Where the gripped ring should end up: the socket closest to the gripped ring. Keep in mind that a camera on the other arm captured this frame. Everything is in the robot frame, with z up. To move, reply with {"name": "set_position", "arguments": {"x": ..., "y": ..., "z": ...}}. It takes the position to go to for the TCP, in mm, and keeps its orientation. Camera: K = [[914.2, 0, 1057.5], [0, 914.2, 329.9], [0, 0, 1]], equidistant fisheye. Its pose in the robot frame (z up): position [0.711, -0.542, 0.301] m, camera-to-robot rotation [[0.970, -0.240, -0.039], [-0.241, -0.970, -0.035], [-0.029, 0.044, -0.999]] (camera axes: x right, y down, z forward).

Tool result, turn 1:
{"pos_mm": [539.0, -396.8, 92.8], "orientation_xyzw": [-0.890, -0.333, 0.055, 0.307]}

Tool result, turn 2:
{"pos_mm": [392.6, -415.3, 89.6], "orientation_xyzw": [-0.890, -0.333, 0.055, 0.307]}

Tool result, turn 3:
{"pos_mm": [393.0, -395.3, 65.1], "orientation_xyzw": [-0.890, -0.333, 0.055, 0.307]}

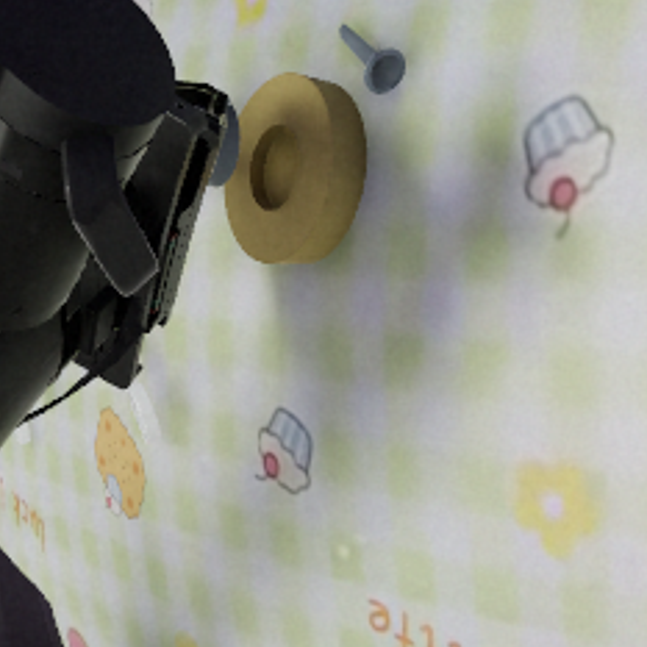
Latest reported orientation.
[-0.890, -0.333, 0.055, 0.307]

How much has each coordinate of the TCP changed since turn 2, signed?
[0.4, 20.0, -24.5]
